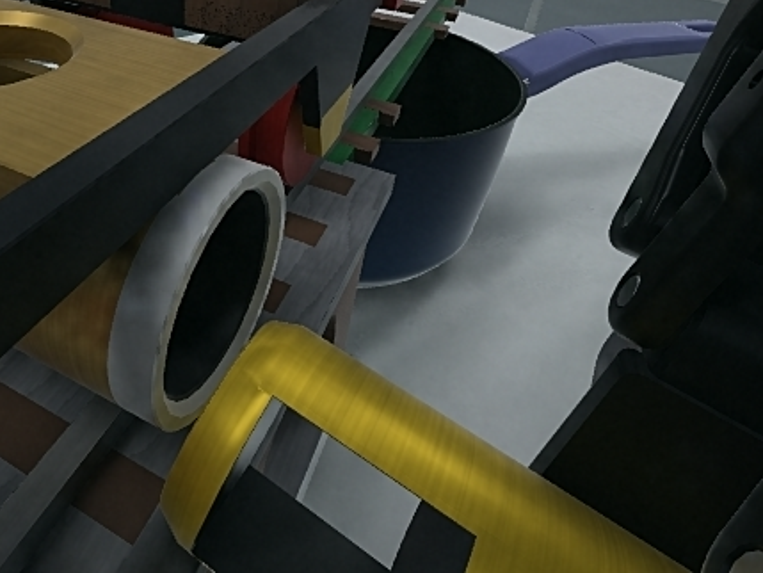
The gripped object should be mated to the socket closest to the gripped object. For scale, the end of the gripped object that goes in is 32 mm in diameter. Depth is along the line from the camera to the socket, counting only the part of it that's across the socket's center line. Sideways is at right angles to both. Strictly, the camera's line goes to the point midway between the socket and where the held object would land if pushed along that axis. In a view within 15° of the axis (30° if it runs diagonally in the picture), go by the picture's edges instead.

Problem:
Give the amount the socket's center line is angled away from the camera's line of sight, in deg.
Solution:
72.8 degrees
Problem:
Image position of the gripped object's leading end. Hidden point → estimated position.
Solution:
[221, 407]
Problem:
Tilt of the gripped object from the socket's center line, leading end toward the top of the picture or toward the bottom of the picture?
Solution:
Up
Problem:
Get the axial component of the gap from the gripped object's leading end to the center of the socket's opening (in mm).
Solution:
5.1 mm
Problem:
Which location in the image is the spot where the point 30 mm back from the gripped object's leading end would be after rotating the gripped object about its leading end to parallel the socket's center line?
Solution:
[430, 517]
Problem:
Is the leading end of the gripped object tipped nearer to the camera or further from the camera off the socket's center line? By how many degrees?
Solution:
Nearer, 5.5 degrees
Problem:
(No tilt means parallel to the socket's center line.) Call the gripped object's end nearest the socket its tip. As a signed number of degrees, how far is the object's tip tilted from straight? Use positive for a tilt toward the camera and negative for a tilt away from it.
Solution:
+5.5°
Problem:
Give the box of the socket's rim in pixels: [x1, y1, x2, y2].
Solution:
[166, 185, 277, 408]
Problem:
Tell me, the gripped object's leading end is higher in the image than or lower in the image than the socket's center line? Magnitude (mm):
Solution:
Lower, 15.0 mm
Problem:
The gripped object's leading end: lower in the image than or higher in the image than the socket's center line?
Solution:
Lower
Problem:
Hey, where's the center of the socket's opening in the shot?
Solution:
[230, 293]
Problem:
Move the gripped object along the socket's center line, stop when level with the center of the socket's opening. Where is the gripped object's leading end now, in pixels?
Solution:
[191, 392]
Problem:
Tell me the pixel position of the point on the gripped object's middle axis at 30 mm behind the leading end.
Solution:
[414, 548]
